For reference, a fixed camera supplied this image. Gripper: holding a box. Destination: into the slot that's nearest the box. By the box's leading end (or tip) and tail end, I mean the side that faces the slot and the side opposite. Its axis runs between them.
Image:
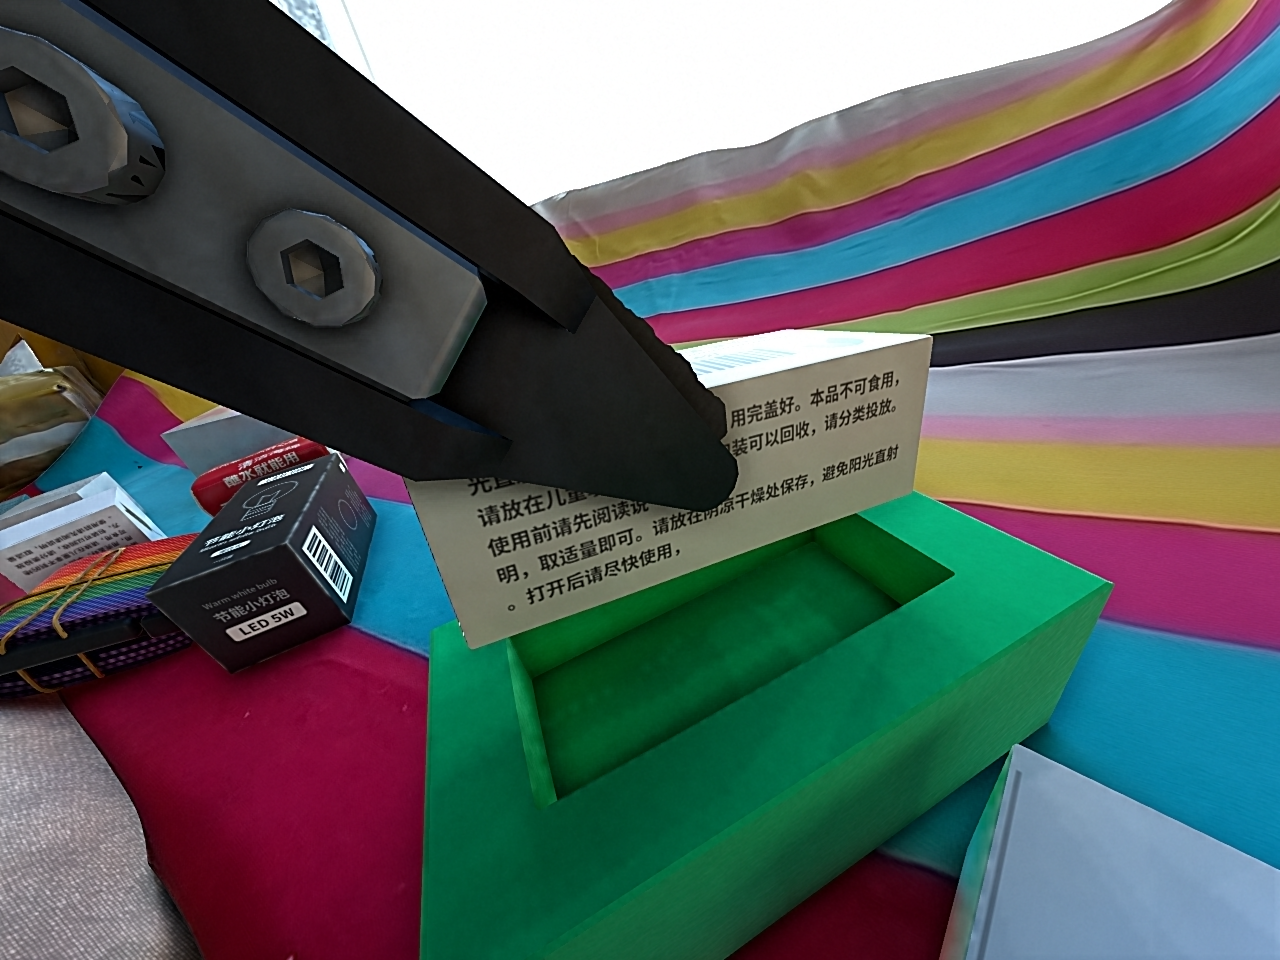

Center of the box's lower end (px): [678, 516]
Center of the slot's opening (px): [714, 603]
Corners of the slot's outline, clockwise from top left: [502, 628], [812, 487], [958, 573], [534, 815]
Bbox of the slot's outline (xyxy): [502, 487, 958, 815]
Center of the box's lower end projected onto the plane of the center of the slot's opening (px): [690, 575]
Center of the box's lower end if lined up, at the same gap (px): [704, 541]

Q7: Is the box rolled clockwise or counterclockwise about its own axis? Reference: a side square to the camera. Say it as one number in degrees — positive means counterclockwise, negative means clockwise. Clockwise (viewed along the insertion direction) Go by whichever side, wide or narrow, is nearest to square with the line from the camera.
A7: +22

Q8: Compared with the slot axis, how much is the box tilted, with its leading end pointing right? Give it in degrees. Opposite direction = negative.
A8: -4

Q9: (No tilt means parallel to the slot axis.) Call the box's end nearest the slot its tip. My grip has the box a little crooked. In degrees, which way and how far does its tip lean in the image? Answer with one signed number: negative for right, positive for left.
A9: 4°

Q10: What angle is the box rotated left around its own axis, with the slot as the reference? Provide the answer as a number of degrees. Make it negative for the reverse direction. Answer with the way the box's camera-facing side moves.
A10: +1

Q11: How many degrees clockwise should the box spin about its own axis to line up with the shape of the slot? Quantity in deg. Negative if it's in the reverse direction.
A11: -1

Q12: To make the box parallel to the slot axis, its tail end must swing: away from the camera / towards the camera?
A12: Towards

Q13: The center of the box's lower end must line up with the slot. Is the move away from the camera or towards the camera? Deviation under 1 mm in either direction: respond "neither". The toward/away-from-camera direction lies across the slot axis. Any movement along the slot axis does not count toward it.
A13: Towards
